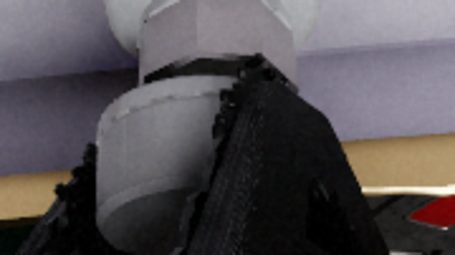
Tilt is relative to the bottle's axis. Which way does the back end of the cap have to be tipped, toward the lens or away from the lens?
Toward the lens

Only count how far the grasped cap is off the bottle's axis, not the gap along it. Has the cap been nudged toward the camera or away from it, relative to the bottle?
Away from it

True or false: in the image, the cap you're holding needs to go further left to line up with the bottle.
False

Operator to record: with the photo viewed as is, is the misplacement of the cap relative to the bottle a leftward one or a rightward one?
Leftward

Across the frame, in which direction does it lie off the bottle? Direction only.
left
